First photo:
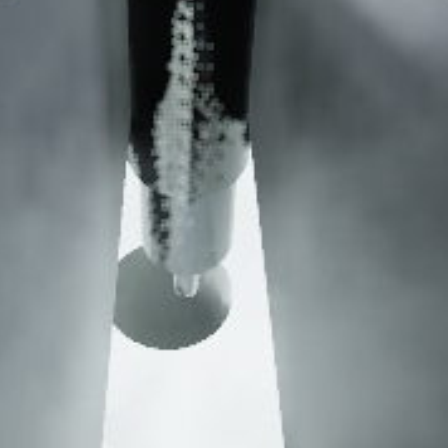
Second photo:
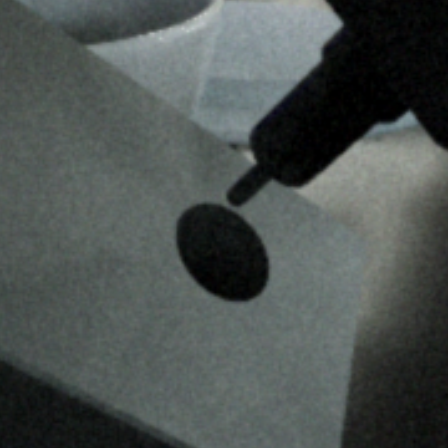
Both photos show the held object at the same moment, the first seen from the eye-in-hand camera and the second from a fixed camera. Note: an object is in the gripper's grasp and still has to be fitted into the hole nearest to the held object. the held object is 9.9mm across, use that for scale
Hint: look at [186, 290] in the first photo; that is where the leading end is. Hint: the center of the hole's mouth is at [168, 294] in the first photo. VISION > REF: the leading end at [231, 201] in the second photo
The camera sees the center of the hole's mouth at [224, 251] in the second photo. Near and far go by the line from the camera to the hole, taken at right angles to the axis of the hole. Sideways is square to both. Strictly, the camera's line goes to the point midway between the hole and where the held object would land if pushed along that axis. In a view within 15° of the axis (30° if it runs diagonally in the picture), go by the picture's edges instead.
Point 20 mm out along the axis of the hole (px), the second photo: [339, 158]
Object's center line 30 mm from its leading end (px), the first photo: [190, 84]

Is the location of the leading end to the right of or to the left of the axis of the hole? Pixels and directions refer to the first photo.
Right

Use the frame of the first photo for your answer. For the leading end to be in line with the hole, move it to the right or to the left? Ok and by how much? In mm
Left, 2 mm
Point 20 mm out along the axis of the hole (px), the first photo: [164, 169]

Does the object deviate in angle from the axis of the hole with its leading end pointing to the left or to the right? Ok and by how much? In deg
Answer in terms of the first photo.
Left, 1°

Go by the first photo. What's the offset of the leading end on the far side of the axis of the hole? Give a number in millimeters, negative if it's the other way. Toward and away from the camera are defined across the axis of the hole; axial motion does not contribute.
-3

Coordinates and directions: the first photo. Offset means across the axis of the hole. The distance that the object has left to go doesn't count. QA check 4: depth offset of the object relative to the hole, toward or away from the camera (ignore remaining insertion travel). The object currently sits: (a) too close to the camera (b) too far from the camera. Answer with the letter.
a
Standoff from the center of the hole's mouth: 6 mm
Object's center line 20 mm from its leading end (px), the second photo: [348, 92]
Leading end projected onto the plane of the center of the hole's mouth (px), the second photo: [201, 227]

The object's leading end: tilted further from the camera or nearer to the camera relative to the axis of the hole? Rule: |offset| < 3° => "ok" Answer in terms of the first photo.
ok

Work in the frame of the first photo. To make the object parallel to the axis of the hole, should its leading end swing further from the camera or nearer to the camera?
Nearer
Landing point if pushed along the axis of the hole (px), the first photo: [186, 323]

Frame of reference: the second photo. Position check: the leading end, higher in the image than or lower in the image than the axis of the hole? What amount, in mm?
Higher, 4 mm

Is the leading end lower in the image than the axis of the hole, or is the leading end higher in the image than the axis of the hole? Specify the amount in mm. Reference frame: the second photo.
Higher, 4 mm

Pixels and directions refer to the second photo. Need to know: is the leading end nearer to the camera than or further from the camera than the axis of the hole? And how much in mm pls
0 mm
